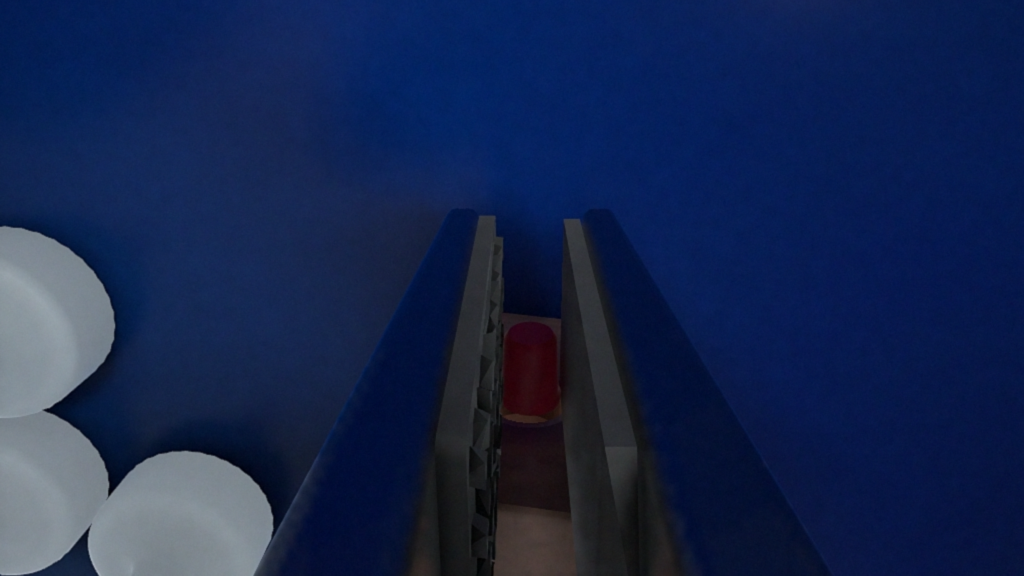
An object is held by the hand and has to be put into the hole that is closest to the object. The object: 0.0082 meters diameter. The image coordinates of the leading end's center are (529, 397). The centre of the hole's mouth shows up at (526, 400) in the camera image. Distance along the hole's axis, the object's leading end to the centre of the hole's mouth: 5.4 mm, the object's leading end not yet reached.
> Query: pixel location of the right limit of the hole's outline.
(565, 404)

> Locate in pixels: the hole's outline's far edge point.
(527, 380)

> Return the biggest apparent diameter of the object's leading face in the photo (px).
62

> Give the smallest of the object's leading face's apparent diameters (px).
36

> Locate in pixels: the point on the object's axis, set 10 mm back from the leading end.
(530, 333)

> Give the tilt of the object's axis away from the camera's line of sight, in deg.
54.1

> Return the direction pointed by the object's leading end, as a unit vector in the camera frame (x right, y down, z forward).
[0.00, 0.89, 0.45]

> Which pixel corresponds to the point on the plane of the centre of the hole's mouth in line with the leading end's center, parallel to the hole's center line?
(527, 431)

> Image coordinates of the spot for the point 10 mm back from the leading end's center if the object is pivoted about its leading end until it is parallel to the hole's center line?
(535, 330)

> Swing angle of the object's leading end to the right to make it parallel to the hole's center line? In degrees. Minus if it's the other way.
-3.3

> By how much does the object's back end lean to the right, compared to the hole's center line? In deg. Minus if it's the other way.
-3.3

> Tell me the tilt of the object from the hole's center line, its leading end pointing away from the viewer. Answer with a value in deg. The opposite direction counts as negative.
4.7

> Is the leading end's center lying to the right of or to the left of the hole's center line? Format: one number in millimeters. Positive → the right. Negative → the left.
0.5

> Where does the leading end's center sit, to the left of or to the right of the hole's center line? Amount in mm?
0.5 mm right

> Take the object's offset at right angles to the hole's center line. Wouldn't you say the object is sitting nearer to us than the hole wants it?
Yes

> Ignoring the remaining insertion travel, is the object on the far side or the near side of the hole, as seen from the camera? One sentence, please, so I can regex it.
It is on the near side.

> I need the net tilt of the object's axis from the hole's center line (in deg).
5.7
